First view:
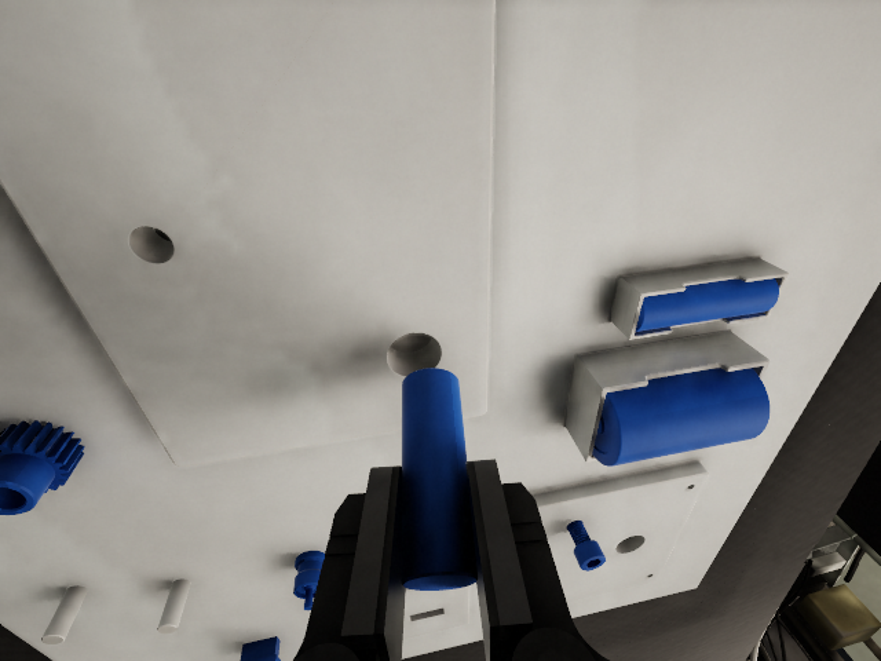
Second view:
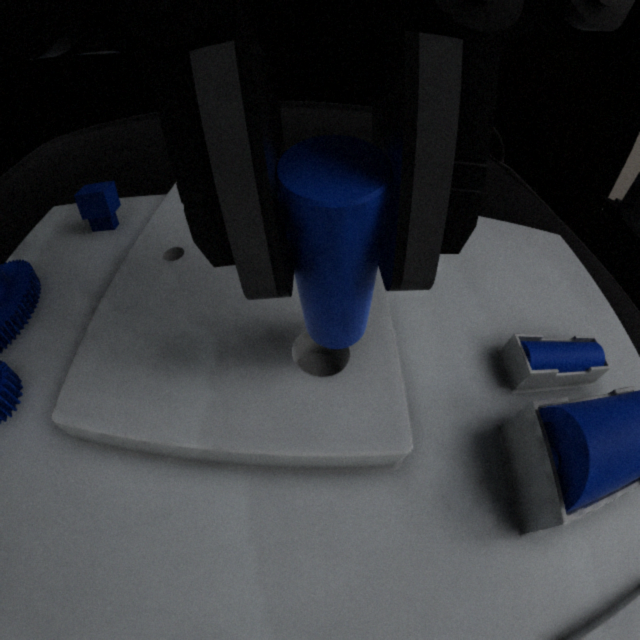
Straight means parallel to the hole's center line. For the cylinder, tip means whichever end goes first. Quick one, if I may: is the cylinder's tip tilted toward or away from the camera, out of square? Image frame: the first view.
Toward
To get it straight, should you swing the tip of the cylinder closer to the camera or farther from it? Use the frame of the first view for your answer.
farther
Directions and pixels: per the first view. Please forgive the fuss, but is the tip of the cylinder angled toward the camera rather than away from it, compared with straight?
Yes
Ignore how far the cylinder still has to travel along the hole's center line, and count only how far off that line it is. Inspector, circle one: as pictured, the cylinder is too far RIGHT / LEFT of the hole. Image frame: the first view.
Right
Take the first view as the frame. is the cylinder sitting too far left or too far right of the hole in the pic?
too far right
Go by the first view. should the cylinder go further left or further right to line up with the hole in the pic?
further left
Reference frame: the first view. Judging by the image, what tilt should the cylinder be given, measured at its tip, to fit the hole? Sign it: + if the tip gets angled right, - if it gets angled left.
-9.3°
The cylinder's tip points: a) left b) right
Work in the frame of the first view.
b
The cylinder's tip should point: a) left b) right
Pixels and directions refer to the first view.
a
